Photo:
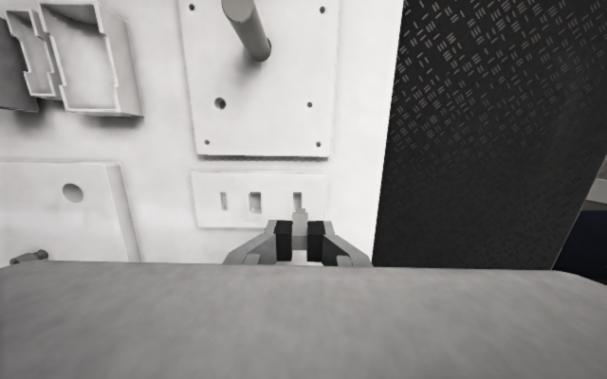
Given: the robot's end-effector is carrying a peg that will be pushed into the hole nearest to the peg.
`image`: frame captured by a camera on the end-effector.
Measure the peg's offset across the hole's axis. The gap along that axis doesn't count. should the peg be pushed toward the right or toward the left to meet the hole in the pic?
toward the left

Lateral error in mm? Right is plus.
3.7 mm

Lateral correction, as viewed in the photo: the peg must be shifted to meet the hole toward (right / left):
Left

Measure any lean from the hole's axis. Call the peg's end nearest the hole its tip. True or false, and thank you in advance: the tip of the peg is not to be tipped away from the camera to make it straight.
False

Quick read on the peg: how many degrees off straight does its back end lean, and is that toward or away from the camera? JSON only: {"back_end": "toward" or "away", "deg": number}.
{"back_end": "away", "deg": 5}

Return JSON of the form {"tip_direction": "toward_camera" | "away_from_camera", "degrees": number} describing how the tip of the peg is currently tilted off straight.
{"tip_direction": "toward_camera", "degrees": 5}
